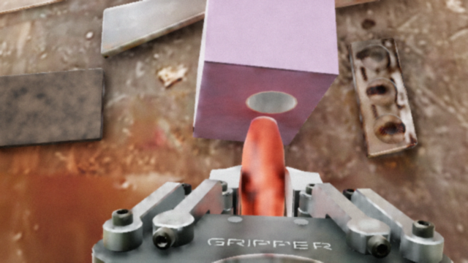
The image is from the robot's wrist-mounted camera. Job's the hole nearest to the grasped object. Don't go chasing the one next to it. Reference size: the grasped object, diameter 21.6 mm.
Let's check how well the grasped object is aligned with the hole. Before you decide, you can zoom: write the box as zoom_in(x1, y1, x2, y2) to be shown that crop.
zoom_in(150, 50, 360, 260)
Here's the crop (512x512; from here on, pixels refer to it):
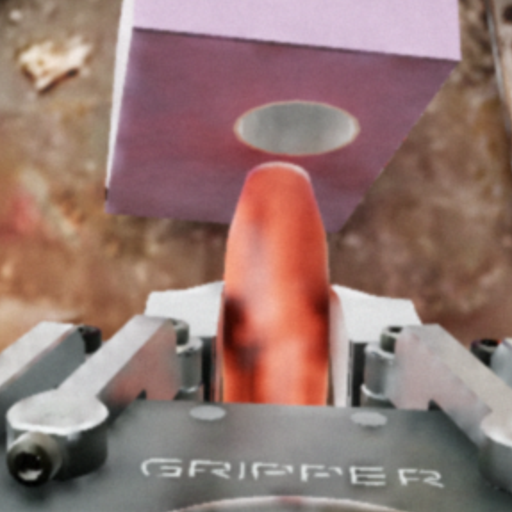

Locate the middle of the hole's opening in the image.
(296, 129)

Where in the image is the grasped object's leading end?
(277, 179)

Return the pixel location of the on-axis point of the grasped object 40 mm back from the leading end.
(275, 348)

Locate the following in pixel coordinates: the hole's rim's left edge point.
(237, 129)

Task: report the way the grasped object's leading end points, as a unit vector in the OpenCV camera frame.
[0.05, -0.85, 0.52]

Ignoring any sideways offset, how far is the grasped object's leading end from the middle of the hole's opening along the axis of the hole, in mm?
6.0 mm

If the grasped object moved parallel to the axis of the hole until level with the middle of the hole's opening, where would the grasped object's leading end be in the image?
(278, 154)

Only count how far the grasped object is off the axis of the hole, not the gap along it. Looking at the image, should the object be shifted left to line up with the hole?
No

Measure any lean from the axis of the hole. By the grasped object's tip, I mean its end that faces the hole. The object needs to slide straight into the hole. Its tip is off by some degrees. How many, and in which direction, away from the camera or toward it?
9 degrees, away from the camera.

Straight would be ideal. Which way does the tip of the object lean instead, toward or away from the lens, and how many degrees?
Away from the lens, 9°

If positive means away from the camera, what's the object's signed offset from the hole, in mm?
+12.7 mm
